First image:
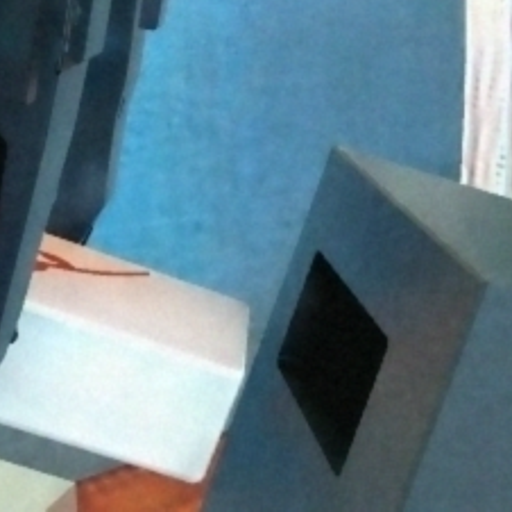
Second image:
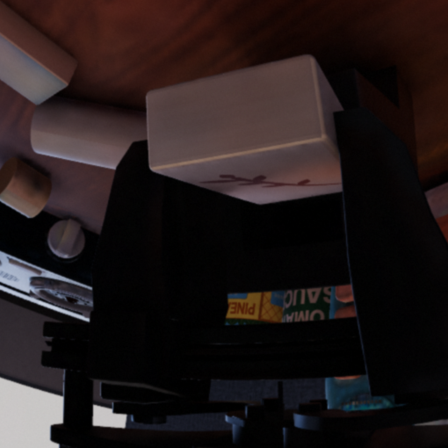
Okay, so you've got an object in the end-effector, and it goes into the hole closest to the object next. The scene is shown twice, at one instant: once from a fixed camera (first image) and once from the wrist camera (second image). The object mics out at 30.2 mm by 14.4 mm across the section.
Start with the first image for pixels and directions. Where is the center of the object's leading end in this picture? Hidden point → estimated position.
(228, 386)
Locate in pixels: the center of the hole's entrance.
(326, 352)
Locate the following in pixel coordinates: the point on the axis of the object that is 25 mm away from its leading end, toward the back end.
(36, 323)
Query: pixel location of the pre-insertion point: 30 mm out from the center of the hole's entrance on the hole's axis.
(79, 296)
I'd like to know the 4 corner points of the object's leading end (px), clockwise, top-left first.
(251, 302), (246, 374), (200, 489), (214, 396)
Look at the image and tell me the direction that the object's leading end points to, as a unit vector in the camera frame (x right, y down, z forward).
[0.91, 0.36, 0.20]
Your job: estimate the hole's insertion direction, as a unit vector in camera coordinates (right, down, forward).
[0.86, 0.29, 0.42]
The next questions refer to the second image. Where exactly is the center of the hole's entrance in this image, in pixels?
(288, 217)
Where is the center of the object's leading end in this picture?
(308, 170)
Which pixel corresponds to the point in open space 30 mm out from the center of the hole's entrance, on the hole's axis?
(229, 208)
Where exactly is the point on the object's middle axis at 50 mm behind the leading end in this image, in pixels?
(247, 127)
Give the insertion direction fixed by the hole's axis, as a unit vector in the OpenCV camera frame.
[0.51, 0.26, 0.82]
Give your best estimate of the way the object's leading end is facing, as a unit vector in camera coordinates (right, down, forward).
[0.30, 0.27, 0.91]
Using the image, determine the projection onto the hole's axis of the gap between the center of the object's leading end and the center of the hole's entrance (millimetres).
7 mm
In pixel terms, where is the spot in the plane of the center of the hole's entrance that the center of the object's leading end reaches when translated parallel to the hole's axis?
(318, 174)
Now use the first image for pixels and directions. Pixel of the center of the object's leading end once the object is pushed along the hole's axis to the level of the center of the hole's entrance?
(277, 396)
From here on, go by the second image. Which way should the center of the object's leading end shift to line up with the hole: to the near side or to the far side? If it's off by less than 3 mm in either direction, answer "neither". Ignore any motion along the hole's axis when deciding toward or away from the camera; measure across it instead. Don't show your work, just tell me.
far side
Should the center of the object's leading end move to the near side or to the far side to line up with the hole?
far side
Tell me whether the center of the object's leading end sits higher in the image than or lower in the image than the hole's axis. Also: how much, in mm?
higher, 14 mm
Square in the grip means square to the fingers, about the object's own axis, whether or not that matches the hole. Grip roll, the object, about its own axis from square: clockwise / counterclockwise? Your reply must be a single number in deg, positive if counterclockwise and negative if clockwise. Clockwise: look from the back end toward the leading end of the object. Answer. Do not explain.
1
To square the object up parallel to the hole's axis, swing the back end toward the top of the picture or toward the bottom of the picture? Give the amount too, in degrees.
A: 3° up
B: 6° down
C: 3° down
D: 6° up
C
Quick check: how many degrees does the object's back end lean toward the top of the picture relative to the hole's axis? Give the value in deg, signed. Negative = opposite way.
3
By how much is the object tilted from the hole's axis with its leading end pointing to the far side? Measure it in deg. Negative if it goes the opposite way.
13
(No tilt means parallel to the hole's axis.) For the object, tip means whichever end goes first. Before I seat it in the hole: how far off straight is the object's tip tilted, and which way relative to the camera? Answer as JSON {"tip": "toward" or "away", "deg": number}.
{"tip": "away", "deg": 13}
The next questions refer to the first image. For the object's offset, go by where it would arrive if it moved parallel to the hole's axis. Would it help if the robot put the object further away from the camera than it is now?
No
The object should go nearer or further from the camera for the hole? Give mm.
Nearer, 14 mm.
